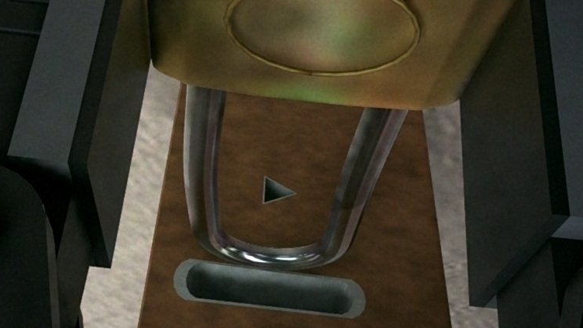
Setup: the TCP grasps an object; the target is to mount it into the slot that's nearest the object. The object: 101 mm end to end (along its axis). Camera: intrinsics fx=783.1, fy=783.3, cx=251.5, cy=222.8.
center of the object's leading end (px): (267, 263)
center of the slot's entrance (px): (270, 288)
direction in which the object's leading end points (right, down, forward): [-0.06, 0.42, 0.90]
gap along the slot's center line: 6.0 mm
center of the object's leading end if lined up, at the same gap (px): (274, 271)
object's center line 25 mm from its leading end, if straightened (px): (285, 180)
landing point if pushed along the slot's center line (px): (263, 280)
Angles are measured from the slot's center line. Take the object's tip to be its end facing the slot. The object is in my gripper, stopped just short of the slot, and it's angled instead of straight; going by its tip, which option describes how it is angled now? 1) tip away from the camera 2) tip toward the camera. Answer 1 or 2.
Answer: 1
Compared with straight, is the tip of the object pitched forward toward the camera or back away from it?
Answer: The tip is pitched back away from the camera.
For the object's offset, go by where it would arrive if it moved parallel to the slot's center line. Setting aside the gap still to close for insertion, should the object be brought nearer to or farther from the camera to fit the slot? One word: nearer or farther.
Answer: nearer
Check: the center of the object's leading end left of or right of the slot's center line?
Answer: left
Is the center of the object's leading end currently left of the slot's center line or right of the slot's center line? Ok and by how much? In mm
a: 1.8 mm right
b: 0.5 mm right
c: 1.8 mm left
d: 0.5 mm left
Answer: c
